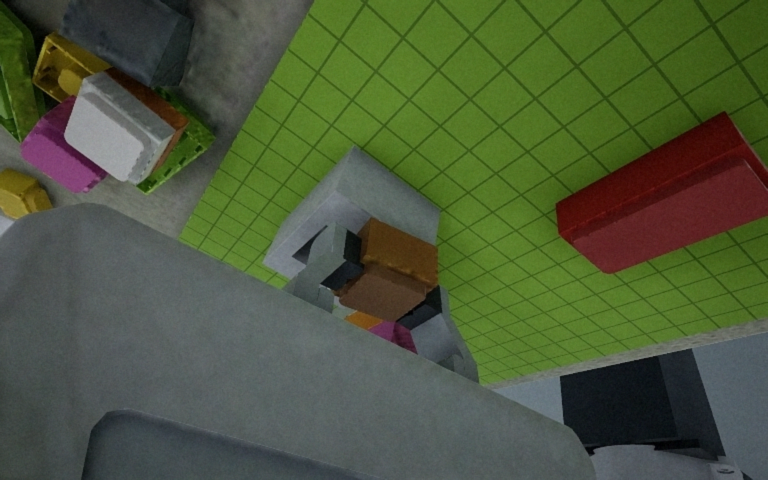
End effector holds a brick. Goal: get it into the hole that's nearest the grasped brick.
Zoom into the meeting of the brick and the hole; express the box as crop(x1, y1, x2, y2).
crop(240, 30, 600, 390)
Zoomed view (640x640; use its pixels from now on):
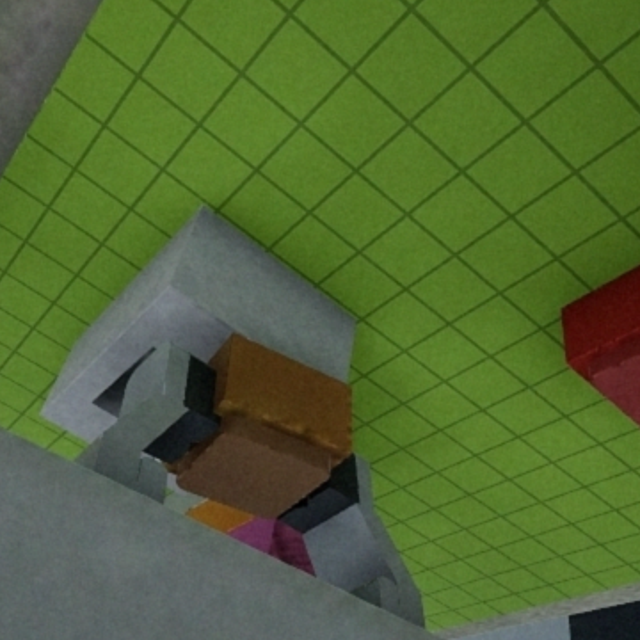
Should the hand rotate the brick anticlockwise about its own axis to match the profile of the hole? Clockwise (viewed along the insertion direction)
No
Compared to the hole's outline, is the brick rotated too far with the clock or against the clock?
against
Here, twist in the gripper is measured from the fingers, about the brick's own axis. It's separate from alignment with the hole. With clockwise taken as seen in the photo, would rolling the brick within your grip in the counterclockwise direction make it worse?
Yes
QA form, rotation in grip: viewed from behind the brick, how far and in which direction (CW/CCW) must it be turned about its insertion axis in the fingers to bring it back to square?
9.8° CW
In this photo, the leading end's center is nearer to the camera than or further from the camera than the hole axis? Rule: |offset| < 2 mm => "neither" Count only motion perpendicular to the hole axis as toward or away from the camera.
Nearer
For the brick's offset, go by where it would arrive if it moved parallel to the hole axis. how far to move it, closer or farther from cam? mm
farther, 21.3 mm
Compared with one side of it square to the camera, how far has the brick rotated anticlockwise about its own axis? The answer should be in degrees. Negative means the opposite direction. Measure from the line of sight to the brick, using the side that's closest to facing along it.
-26.9
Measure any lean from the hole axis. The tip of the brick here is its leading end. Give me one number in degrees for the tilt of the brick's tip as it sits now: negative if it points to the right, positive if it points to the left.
+7.0°
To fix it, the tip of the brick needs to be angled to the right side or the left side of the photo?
It needs to be angled to the right side.
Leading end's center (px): (259,395)
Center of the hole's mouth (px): (173,409)
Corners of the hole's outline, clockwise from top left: (91,402), (152,346), (261,416), (191,461)
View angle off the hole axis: 54.7 deg
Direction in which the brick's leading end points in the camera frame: [0.08, -0.76, 0.65]
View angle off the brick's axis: 51.5 deg
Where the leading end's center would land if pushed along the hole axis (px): (262,383)
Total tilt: 7.1 deg
